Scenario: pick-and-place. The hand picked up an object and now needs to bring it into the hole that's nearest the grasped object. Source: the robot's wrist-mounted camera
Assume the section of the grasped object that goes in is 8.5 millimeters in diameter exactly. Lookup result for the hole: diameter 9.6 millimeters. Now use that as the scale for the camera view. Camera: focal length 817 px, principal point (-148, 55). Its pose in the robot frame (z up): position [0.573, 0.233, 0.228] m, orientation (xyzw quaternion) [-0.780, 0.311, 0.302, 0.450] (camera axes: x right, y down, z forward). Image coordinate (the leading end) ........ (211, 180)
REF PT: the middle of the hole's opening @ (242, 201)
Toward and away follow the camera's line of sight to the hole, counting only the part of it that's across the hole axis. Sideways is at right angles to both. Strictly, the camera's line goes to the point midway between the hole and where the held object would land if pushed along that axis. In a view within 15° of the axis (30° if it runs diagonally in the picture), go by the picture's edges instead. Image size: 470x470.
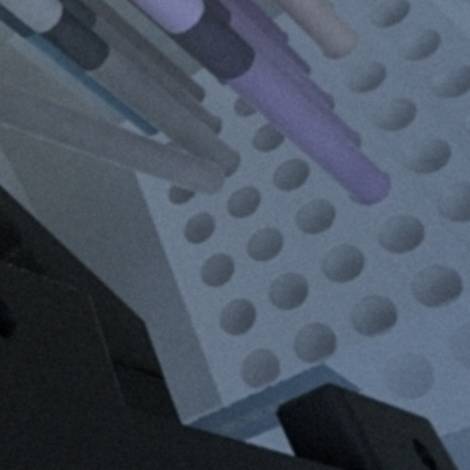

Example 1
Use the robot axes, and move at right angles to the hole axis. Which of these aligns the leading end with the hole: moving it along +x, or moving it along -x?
+x

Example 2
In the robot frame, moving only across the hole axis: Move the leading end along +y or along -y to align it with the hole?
-y

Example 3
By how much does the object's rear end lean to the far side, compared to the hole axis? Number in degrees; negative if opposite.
-10

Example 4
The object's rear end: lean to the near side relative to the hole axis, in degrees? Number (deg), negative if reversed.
10

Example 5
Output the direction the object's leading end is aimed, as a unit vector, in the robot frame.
[0.18, 0.18, -0.97]

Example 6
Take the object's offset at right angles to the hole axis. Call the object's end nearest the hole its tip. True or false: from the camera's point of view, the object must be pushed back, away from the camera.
False

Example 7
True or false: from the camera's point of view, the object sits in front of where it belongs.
False

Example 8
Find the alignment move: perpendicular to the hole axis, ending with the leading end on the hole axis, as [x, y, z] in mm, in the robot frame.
[0.8, -2.2, 0.0]

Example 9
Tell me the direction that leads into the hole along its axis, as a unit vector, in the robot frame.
[0.00, 0.00, -1.00]

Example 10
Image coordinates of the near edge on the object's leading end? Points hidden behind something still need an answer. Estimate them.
(224, 189)

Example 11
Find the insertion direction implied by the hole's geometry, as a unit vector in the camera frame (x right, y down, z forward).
[0.75, 0.51, 0.41]

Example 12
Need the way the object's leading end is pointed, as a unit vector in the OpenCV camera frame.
[0.80, 0.29, 0.53]

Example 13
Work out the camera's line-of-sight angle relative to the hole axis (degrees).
40°

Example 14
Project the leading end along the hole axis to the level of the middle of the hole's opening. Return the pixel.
(235, 198)
